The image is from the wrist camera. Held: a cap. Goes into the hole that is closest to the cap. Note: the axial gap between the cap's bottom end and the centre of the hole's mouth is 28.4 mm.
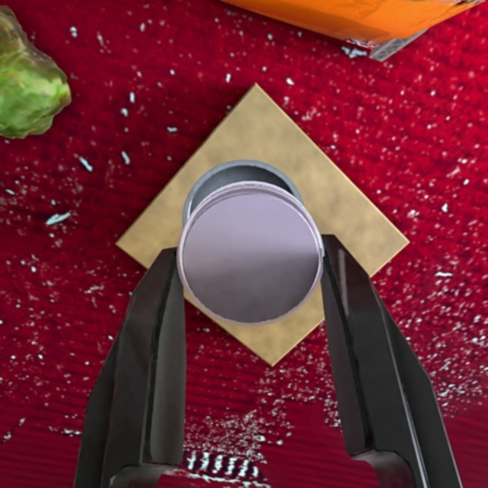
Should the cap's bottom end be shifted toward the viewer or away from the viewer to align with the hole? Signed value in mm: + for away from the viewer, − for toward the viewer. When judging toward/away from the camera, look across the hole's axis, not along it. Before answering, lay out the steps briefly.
Leading end at x=250, y=246, hole at x=244, y=222
Gap along the axis ≈ 28.4 mm
Pushed straight in, it lands at x=245, y=221
Its miss has a component of 0.9 px toward the viewer
Scale that way ≈ 2.65 px/mm
Offset = 0.9 / 2.65 = 0.3 mm
Answer: 0.3
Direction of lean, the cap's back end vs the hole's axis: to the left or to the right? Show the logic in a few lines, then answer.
Leading end at x=250, y=246
10 mm back along its center line: x=250, y=257
If it were straight, that would be at x=252, y=259
The difference has a component of 1.9 px to the left
At about 3.78 px/mm, that's 1.9 / 3.78 = 0.5 mm
Its back end leans asin(0.5 / 10) = 3° that way, so its leading end points to the right
Answer: Left
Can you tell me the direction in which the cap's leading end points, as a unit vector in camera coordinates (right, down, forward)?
[0.02, -0.28, 0.96]
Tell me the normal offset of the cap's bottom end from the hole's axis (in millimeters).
0.7 mm
